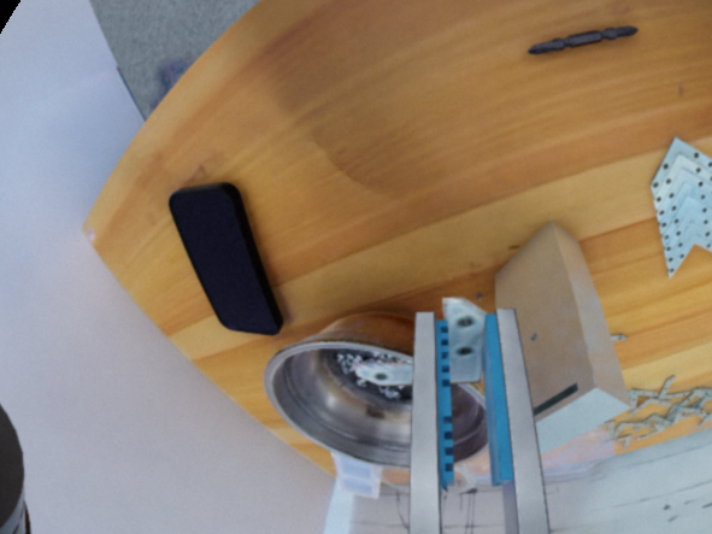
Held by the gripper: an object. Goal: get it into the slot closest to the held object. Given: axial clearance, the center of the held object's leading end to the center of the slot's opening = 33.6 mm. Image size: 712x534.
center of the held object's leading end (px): (481, 381)
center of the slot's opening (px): (540, 408)
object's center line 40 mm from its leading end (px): (395, 339)
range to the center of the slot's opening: 15.6 cm
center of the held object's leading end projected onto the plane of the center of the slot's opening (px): (543, 410)
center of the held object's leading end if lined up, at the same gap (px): (479, 378)
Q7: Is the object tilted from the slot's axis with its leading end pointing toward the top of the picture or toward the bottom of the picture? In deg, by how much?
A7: up, 1°
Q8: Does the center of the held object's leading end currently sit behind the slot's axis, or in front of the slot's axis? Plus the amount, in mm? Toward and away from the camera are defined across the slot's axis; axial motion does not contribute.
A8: in front, 2.2 mm
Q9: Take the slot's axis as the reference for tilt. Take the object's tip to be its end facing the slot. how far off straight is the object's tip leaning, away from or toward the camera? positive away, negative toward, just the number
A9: +13°
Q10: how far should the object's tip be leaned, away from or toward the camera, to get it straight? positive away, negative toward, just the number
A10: -13°
